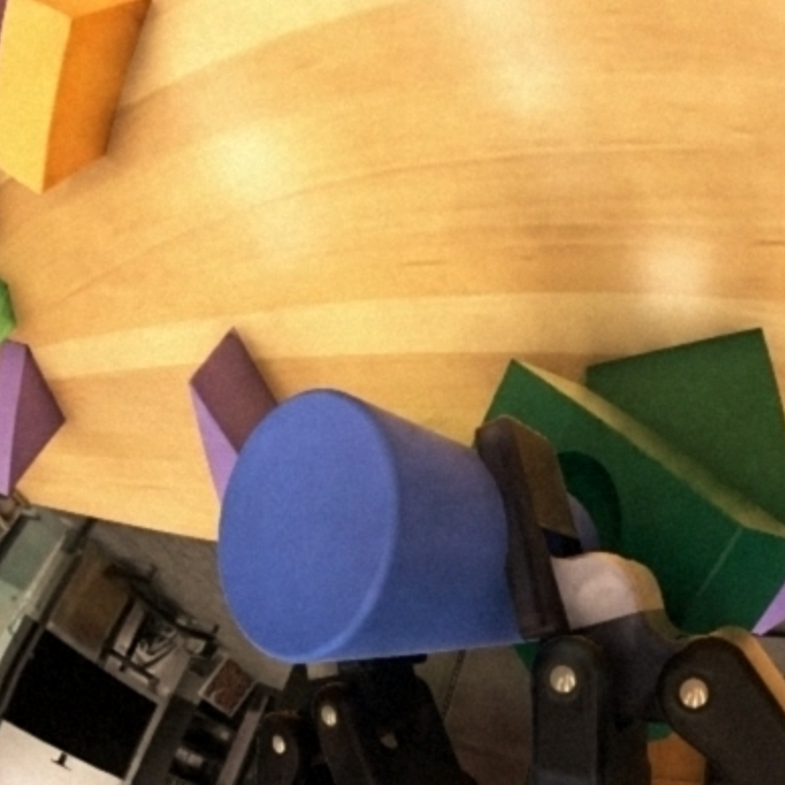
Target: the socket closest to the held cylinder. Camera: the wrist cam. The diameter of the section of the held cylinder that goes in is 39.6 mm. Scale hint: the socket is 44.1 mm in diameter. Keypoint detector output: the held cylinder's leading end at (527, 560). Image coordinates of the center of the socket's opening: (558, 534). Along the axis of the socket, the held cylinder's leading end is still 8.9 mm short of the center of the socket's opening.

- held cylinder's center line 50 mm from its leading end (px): (400, 536)
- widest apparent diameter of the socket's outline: 170 px
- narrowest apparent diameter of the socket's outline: 111 px
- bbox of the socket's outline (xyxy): [507, 450, 621, 620]
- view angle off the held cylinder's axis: 26°
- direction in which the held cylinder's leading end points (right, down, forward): [0.54, 0.22, 0.81]
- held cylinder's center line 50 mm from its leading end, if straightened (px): (334, 530)
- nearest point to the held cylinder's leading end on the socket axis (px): (532, 529)
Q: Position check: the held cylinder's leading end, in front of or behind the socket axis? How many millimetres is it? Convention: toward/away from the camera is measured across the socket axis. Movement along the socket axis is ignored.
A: 0 mm
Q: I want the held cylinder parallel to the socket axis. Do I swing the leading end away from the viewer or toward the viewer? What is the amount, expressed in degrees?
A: toward, 25°
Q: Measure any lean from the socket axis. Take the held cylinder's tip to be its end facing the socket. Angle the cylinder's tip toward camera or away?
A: toward
